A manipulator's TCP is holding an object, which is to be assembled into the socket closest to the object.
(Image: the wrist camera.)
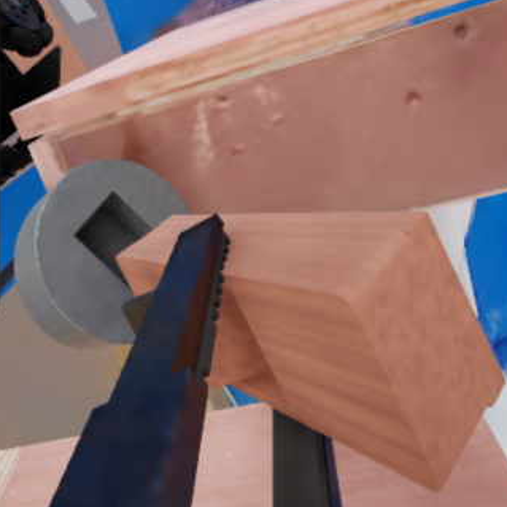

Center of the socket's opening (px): (126, 243)
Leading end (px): (168, 279)
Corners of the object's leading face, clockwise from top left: (113, 254), (173, 214), (218, 302), (163, 350)
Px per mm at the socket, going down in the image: 2.2
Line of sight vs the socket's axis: 30.9°
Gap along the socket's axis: 35.8 mm
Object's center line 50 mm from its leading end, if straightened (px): (254, 246)
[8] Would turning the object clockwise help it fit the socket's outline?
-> No.
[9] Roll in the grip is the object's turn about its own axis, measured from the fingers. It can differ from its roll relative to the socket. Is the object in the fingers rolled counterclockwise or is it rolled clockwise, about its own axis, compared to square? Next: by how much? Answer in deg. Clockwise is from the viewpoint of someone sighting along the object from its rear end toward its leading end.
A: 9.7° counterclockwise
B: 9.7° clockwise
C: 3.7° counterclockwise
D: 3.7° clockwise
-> B
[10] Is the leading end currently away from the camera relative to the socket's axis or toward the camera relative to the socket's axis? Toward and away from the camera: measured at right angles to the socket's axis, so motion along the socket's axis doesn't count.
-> Toward
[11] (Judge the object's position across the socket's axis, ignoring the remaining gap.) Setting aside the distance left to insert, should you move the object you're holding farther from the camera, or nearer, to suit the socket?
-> Farther
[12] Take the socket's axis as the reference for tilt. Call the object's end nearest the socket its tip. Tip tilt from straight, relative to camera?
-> 11.1° away from the camera.
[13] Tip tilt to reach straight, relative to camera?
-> 11.1° toward the camera.
